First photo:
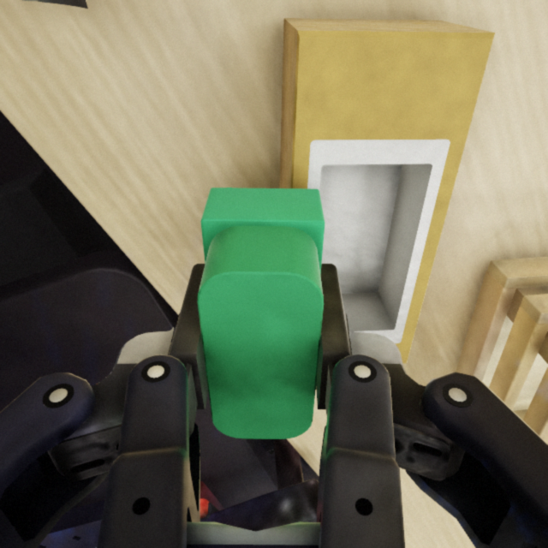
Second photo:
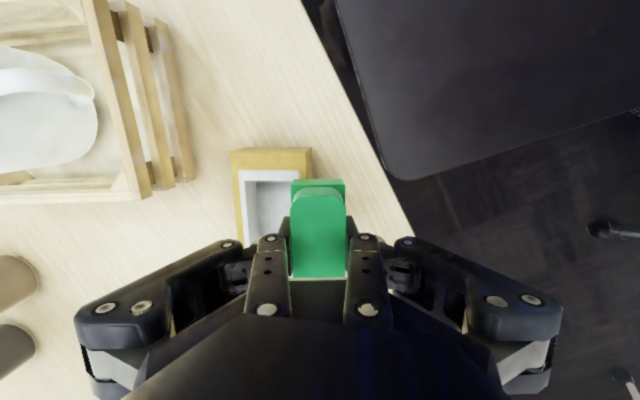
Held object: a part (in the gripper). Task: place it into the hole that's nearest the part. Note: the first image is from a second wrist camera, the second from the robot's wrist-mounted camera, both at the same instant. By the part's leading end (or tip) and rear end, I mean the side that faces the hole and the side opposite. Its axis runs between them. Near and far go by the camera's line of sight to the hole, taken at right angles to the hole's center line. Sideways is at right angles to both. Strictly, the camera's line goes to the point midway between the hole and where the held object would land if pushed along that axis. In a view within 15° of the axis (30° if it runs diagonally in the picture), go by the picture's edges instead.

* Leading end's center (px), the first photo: (265, 277)
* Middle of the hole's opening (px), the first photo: (363, 258)
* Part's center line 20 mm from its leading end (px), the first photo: (263, 319)
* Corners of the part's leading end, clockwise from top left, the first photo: (209, 187), (319, 188), (308, 347), (223, 346)
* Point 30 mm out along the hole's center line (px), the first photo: (389, 316)
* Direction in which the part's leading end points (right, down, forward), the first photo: [0.01, -0.59, 0.81]
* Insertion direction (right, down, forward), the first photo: [-0.08, -0.57, 0.82]
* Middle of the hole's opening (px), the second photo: (271, 227)
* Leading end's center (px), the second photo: (318, 225)
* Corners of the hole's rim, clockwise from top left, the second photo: (244, 180), (293, 181), (296, 269), (251, 267)
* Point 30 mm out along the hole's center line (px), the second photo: (258, 246)
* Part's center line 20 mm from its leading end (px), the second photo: (318, 237)
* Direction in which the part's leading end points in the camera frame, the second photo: [-0.01, -0.25, 0.97]
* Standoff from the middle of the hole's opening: 4.4 mm
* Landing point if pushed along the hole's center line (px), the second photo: (318, 223)
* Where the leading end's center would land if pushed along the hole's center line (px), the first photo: (264, 270)

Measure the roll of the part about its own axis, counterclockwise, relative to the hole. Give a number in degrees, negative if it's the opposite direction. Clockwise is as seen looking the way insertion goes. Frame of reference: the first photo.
+1

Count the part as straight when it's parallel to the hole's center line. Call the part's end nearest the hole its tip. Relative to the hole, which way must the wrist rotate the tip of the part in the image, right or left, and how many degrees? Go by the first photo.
Left, 5 degrees

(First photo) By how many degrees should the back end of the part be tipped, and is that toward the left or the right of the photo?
5°, toward the right.

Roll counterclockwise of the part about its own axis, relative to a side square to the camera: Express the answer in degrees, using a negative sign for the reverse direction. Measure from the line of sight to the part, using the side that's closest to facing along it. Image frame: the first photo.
+2

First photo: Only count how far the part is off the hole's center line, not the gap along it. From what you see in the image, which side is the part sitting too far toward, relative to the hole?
The left

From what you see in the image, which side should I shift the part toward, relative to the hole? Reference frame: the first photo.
The right
